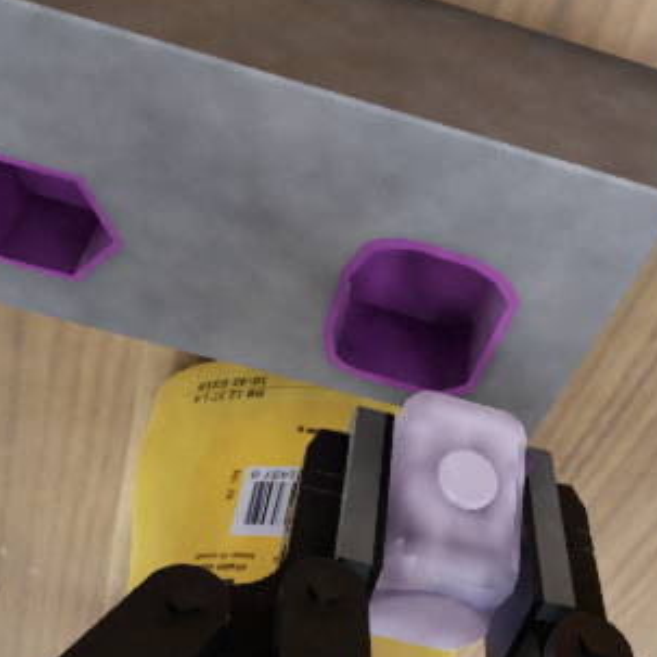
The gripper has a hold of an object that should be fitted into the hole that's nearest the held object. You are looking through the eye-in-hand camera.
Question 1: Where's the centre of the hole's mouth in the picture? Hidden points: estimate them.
[415, 323]

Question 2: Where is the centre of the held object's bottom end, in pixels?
[446, 437]

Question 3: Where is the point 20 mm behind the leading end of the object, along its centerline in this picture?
[435, 540]

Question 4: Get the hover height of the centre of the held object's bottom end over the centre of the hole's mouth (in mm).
24

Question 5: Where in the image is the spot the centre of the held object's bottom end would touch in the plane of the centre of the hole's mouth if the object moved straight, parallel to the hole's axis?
[458, 335]

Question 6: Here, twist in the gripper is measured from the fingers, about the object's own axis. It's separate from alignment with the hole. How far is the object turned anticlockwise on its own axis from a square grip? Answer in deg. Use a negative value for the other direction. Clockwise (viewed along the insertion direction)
-1

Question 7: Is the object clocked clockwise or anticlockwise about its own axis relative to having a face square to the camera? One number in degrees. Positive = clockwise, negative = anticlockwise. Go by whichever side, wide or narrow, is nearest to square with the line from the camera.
14

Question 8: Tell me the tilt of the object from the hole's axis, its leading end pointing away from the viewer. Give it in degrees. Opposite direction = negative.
-4

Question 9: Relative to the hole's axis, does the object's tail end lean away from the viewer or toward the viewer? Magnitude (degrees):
4 degrees away

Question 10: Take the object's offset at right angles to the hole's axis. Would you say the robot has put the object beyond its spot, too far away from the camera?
Yes

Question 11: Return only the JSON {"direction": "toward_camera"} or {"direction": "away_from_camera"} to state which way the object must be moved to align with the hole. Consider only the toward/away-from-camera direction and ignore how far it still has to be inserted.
{"direction": "toward_camera"}

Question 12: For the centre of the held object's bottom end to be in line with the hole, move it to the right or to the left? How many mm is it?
9 mm left

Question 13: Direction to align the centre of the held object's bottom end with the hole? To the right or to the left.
left
